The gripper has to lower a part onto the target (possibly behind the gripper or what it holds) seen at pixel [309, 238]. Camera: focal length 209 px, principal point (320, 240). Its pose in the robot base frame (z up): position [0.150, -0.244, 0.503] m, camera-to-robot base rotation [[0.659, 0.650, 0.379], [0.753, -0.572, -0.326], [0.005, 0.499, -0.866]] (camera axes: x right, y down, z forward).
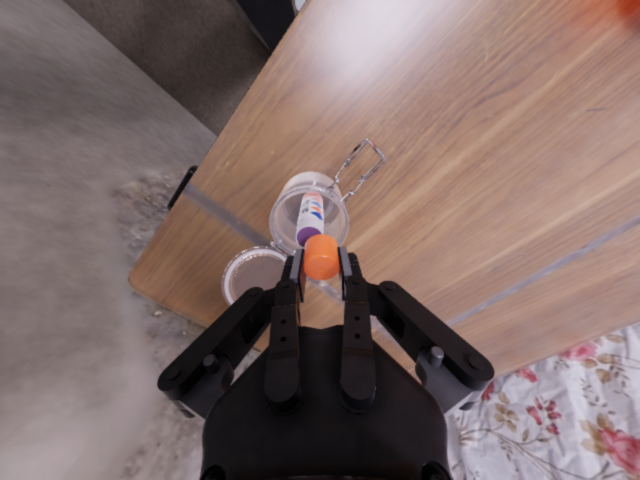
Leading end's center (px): (321, 247)
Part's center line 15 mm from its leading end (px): (321, 259)
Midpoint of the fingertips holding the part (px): (321, 262)
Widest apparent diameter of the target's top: 28 px
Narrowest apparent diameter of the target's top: 24 px
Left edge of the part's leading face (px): (304, 246)
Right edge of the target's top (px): (323, 238)
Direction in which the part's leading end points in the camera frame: [-0.01, -0.62, 0.78]
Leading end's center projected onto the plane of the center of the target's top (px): (321, 238)
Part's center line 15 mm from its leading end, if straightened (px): (321, 257)
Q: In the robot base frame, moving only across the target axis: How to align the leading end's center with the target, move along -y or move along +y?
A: -y
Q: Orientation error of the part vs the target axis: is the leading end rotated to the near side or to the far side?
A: Near side
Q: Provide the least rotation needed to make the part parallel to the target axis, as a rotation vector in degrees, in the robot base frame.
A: [-6, -7, 0]
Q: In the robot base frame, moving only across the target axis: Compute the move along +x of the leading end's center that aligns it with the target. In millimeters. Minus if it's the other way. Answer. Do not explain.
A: -7
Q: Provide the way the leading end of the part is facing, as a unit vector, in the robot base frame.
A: [-0.12, 0.10, -0.99]
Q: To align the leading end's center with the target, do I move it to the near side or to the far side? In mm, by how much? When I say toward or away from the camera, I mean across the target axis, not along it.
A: 0 mm
